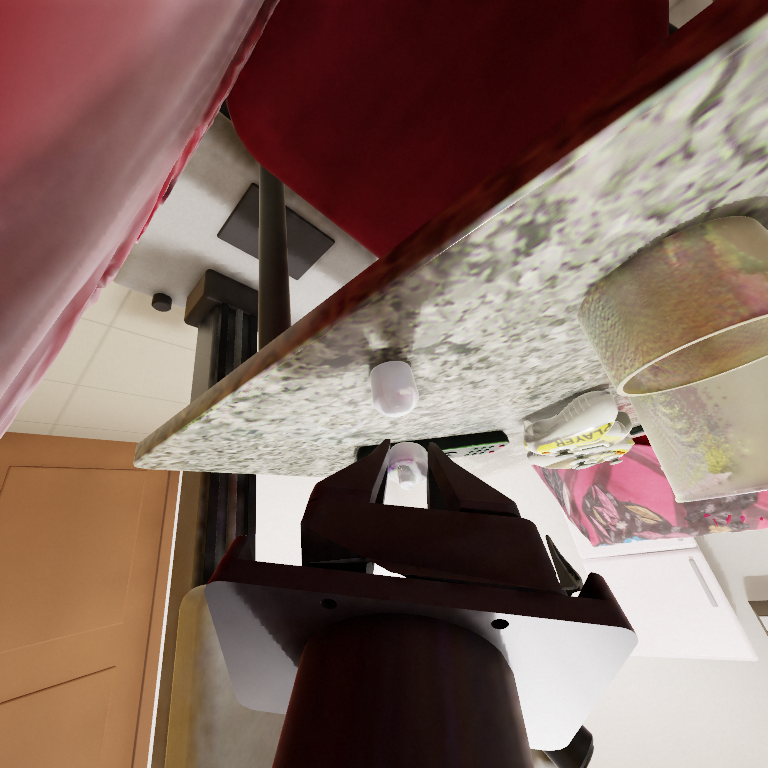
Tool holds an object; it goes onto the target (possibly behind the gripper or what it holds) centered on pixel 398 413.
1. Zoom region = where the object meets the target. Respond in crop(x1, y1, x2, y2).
crop(330, 390, 480, 540)
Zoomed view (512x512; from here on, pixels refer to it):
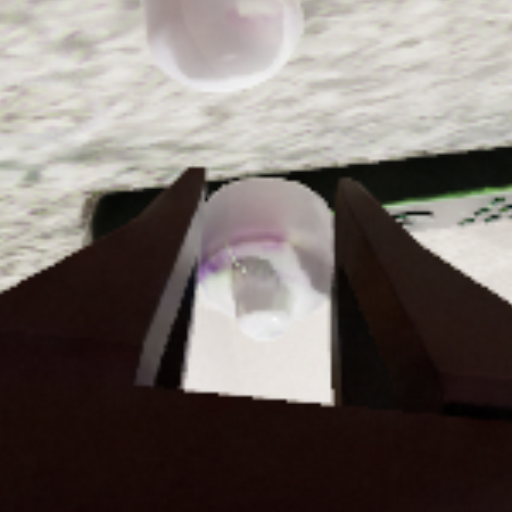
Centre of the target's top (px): [234, 78]
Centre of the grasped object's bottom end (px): [266, 221]
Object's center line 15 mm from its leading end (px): [264, 295]
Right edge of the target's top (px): [280, 69]
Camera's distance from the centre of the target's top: 20.1 cm
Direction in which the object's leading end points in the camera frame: [0.08, -0.60, 0.80]
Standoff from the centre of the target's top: 28 mm
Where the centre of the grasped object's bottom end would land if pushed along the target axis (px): [235, 68]
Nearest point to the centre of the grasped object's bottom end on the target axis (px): [265, 228]
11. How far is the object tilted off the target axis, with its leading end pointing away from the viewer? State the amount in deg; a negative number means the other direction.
+29
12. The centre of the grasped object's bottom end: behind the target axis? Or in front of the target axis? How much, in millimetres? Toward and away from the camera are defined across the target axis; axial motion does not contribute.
In front, 5 mm
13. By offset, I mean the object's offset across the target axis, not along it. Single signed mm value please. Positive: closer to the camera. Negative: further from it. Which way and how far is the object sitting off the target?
5
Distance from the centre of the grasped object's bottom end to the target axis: 5 mm
